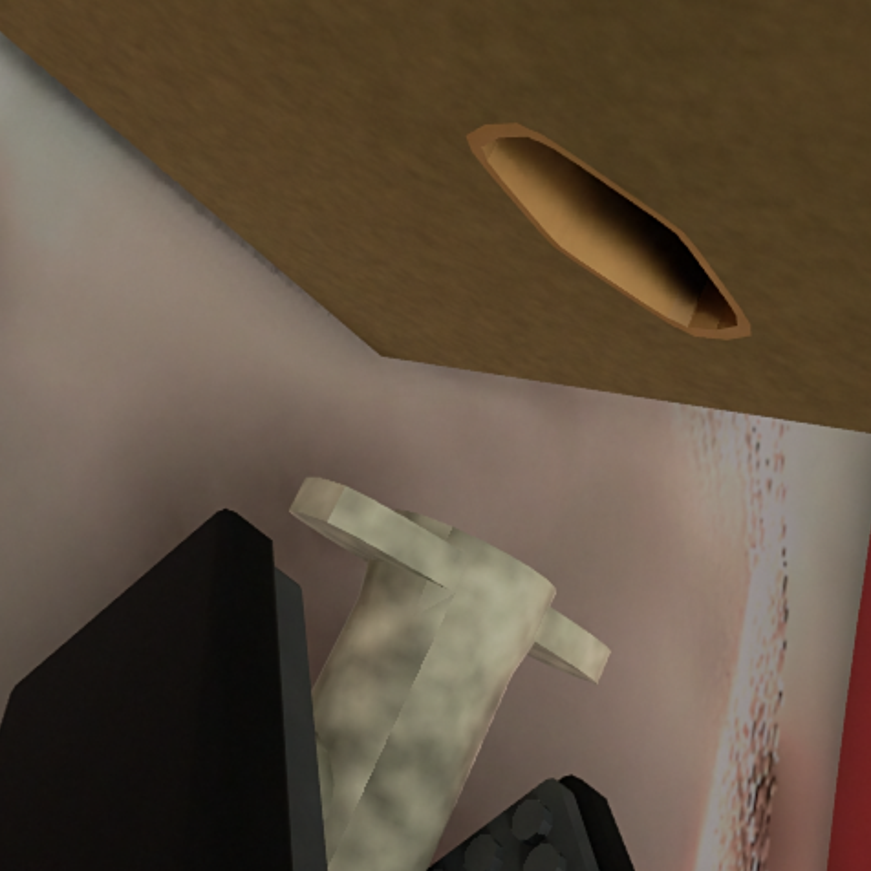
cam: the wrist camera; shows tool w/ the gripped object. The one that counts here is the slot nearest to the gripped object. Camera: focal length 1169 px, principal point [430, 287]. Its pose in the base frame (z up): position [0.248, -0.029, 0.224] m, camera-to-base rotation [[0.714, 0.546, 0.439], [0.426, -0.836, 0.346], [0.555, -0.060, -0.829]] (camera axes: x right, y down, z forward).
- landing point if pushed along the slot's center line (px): [627, 210]
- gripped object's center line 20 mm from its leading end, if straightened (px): [366, 786]
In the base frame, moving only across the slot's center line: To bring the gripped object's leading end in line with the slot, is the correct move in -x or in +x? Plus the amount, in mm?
+x, 4.1 mm
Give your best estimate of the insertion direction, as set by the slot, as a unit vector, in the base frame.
[0.00, 1.00, 0.00]
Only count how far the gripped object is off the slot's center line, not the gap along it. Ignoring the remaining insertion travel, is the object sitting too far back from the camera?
No.
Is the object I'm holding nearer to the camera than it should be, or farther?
It's nearer than it should be.
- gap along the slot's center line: 35.2 mm
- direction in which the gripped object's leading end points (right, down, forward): [0.44, -0.84, 0.32]
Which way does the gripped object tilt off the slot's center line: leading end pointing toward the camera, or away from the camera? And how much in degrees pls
toward, 1.5 degrees
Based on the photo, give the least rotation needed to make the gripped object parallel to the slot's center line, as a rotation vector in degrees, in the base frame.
[-1, 0, 0]
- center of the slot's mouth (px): [614, 240]
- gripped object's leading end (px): [473, 551]
